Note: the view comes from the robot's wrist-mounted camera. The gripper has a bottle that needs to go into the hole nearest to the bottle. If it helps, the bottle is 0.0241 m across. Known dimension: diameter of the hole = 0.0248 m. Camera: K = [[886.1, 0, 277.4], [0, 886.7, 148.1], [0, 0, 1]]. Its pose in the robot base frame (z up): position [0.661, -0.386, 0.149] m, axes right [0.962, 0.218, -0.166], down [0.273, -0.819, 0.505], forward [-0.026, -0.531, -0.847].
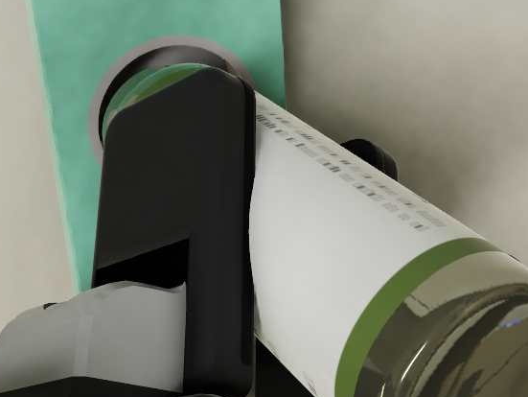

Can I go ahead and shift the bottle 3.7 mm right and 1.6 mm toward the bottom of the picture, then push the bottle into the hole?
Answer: No. Tilt the bottle's back end 15° left and 5° toward the top of the picture, pivoting on its leading end. Then make that move, and slide it straight in.
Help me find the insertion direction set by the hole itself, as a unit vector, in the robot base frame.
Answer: [-0.43, -0.25, -0.87]
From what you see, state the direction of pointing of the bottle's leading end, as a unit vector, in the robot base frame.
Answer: [-0.66, -0.19, -0.73]
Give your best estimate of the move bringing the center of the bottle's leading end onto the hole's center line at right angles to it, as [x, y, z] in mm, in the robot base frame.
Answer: [3.6, -0.9, -1.5]
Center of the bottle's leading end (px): [158, 122]
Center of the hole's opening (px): [176, 121]
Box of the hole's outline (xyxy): [98, 45, 251, 192]
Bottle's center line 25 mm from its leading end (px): [243, 192]
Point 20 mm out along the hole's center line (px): [209, 168]
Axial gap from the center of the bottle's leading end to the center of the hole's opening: 3.7 mm
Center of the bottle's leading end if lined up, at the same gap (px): [182, 128]
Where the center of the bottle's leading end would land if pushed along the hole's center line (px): [153, 114]
